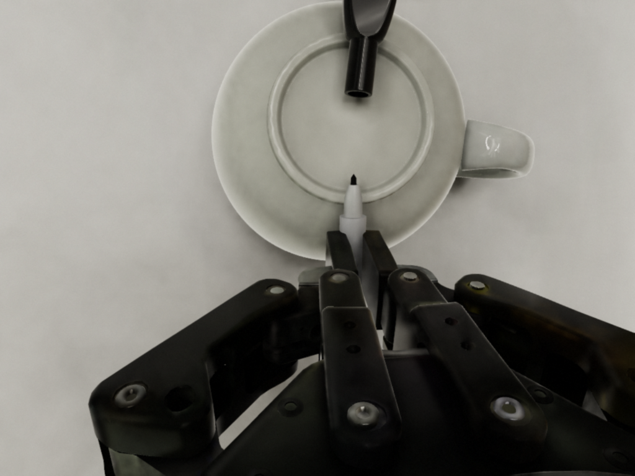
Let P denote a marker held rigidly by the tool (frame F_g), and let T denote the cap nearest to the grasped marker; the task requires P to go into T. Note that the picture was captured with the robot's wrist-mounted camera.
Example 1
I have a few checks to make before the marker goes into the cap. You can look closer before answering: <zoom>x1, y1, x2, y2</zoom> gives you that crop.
<zoom>230, 50, 460, 280</zoom>
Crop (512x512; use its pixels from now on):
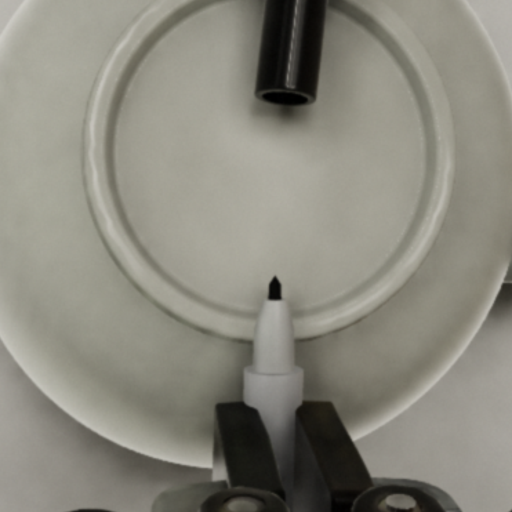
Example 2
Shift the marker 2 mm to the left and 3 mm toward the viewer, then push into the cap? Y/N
No. Tilt the marker's back end 6° to the left and 12° toward the viewer, pivoting on its leading end. Then make that move, and guide it straight in.
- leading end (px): [275, 275]
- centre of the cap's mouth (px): [285, 98]
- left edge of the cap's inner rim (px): [262, 95]
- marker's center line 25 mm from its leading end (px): [272, 420]
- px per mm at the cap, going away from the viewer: 1.7
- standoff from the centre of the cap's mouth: 28 mm
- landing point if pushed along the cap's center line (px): [295, 103]
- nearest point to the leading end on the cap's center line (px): [264, 272]
